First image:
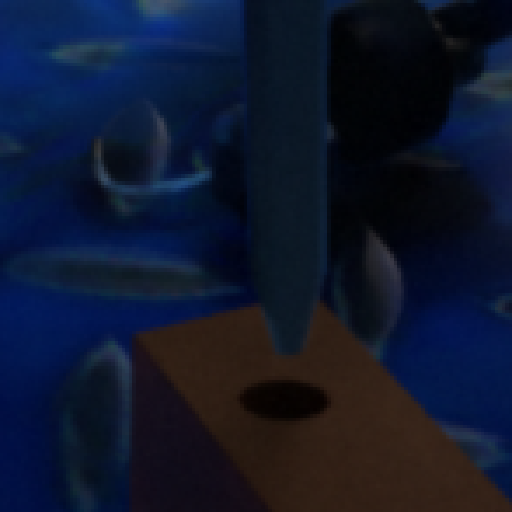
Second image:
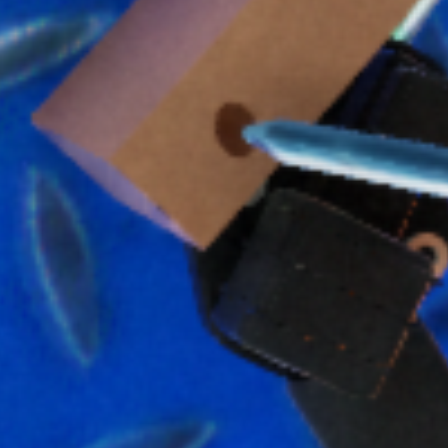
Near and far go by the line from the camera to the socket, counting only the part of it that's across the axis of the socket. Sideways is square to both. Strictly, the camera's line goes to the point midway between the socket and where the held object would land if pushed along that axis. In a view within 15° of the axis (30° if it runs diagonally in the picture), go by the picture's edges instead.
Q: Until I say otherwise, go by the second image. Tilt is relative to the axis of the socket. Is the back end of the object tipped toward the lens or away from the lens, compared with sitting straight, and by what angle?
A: Away from the lens, 11°

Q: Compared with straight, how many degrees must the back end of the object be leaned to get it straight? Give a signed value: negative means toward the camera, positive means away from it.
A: -11°

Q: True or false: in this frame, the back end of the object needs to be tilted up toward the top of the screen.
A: False

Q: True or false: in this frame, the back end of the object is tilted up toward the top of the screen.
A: True
